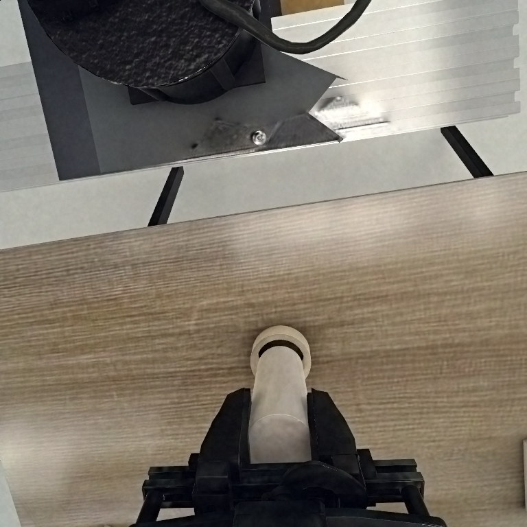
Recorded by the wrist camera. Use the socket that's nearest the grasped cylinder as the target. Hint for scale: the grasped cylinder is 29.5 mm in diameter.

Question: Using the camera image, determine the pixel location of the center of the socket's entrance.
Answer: (280,362)
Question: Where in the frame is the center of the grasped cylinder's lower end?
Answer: (280,367)
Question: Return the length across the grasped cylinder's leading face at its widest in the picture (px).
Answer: 45 px
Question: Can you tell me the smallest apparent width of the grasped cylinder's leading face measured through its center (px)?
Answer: 44 px
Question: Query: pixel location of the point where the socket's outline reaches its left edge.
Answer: (256,361)
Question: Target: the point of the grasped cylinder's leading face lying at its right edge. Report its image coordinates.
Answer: (302,369)
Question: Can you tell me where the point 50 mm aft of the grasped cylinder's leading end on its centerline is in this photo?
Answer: (279,402)
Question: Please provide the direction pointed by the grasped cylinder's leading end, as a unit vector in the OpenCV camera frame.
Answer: [0.05, -0.08, 1.00]
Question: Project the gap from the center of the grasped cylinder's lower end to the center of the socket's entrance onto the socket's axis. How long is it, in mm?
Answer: 8 mm
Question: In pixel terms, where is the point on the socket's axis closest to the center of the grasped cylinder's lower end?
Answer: (280,368)
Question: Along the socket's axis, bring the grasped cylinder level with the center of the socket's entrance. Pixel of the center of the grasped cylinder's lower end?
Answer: (280,362)
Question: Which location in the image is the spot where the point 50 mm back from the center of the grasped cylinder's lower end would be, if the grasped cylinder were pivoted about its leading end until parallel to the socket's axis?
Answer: (278,412)
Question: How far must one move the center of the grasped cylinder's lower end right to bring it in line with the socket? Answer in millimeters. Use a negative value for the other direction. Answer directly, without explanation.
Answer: 0
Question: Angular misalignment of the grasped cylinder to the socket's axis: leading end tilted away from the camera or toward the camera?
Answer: Away
